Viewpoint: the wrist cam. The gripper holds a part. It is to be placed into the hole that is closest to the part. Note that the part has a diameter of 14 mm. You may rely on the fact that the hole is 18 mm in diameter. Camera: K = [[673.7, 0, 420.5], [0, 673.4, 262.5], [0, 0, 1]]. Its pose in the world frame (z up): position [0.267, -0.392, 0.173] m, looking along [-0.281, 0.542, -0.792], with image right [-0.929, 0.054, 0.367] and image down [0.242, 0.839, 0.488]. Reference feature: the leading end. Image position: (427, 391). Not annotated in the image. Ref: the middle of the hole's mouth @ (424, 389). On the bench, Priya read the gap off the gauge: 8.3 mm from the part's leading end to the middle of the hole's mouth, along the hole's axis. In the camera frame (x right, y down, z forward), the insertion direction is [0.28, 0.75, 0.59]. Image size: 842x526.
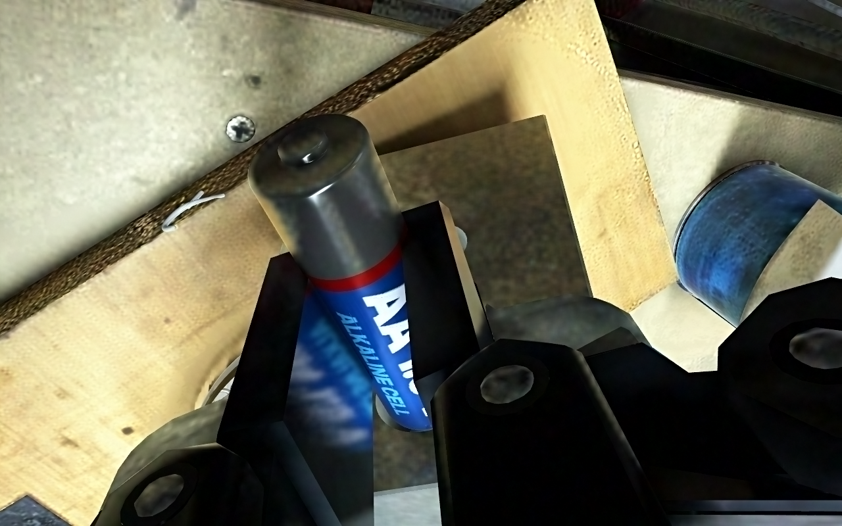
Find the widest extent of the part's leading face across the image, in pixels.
89
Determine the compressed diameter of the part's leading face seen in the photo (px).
73
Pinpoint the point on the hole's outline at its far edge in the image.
(409, 356)
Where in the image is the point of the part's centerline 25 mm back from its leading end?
(377, 292)
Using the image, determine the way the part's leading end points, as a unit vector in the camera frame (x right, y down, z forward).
[0.27, 0.66, 0.70]
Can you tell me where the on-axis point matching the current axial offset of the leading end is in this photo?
(410, 357)
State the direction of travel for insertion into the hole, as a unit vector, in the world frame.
[-0.25, 0.97, 0.00]
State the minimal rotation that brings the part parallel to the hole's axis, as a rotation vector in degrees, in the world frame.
[7, 2, -3]
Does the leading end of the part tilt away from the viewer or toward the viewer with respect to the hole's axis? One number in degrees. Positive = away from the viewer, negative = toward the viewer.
8
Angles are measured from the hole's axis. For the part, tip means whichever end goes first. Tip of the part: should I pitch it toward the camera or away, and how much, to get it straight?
Toward, 8°
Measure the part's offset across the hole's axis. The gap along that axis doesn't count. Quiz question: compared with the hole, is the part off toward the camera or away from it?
Toward it
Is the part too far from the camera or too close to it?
Too close to the camera, by 8.7 mm.
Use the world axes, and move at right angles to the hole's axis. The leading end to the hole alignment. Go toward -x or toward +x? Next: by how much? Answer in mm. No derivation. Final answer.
0.4 mm -x
